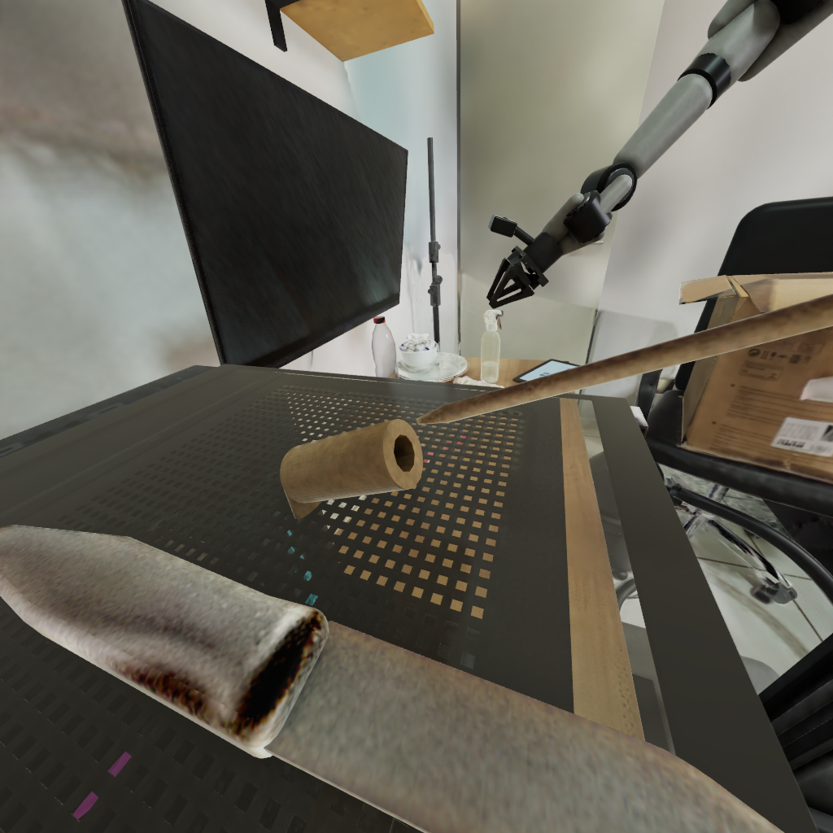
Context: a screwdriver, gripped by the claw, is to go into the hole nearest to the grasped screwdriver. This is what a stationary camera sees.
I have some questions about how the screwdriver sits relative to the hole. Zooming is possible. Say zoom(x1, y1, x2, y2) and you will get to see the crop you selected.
zoom(330, 330, 510, 510)
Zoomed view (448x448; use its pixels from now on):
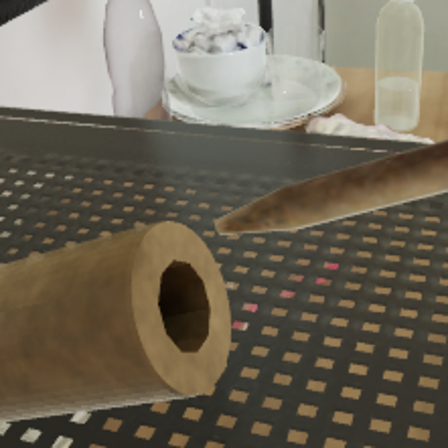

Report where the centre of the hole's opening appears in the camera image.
[185, 306]

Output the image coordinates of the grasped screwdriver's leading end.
[219, 226]

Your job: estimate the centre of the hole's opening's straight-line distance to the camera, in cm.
8.3 cm

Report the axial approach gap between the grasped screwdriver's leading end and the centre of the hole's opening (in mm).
8.5

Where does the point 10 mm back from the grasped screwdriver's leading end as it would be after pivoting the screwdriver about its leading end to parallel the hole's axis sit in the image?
[311, 202]

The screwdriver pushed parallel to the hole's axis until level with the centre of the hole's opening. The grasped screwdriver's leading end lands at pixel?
[149, 245]

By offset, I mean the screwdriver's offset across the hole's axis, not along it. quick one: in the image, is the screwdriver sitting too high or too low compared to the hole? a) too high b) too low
a

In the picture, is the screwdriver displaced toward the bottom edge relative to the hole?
No

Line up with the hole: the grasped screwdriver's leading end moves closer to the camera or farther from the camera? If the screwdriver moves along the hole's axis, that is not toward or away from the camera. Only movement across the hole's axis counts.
farther

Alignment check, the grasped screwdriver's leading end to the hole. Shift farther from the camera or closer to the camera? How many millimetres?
4.1 mm farther
